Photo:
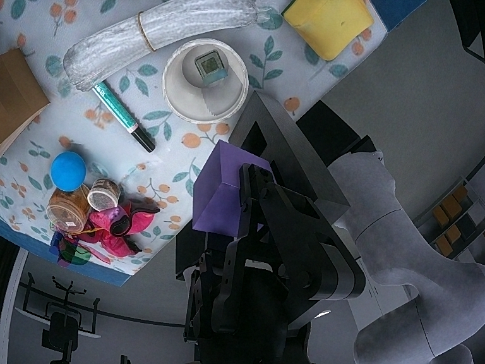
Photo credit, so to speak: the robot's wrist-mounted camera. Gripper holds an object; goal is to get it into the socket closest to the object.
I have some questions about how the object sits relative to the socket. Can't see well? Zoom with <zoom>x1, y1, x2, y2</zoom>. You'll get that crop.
<zoom>190, 110, 340, 260</zoom>
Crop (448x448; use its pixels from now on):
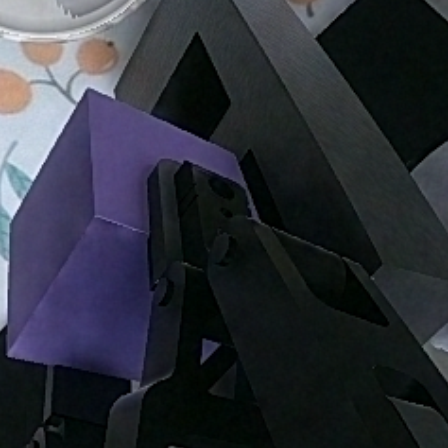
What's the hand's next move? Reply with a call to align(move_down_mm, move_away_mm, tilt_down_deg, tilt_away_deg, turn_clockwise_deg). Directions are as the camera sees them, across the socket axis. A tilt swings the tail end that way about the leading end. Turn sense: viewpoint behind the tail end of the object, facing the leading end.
align(0.2, -0.3, 4, 1, -1)
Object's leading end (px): (210, 269)
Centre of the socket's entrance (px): (225, 273)
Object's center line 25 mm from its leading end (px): (132, 246)
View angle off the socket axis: 59°
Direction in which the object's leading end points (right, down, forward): [0.86, 0.28, 0.41]
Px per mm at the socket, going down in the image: 3.5
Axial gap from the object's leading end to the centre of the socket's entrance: 5 mm
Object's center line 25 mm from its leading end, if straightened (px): (130, 252)
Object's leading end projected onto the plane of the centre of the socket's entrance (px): (225, 273)
